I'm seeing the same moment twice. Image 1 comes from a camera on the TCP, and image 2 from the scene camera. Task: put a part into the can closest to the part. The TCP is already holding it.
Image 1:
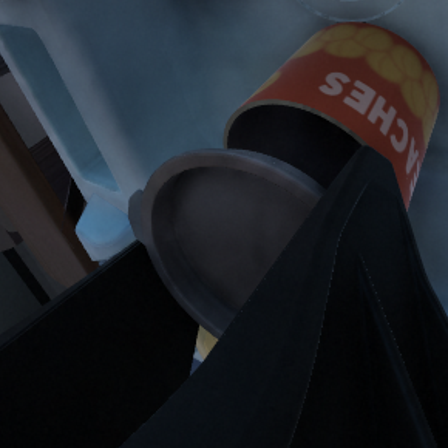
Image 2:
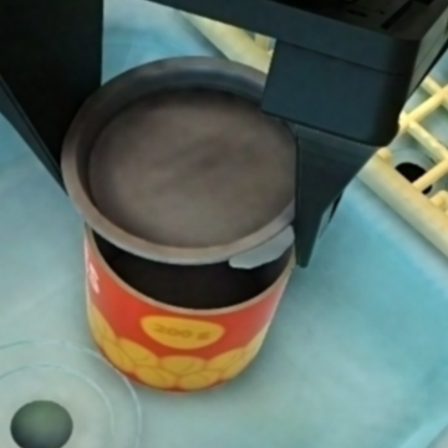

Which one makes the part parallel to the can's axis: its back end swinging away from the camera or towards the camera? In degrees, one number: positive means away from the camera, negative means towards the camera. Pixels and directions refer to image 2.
3

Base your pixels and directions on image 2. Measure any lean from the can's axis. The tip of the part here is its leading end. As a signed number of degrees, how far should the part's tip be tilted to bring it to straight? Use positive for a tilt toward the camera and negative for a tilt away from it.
+3°

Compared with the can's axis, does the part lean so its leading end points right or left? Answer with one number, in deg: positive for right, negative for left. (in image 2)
12

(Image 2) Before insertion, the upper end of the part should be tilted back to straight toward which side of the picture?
Right

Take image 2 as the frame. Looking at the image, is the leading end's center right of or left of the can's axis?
left

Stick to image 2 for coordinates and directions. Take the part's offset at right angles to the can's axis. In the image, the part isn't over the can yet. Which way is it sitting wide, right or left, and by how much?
Left, 2.5 mm

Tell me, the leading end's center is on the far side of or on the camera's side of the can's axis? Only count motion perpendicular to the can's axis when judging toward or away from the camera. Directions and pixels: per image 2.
camera's side
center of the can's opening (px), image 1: (304, 181)
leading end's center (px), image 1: (261, 244)
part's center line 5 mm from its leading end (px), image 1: (253, 259)
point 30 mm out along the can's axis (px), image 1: (253, 264)
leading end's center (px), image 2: (196, 171)
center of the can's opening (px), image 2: (196, 222)
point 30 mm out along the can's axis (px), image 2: (209, 158)
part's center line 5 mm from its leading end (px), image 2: (195, 159)
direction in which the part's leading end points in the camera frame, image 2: [-0.10, 0.44, 0.89]
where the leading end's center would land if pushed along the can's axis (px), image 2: (186, 226)
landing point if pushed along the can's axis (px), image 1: (305, 175)
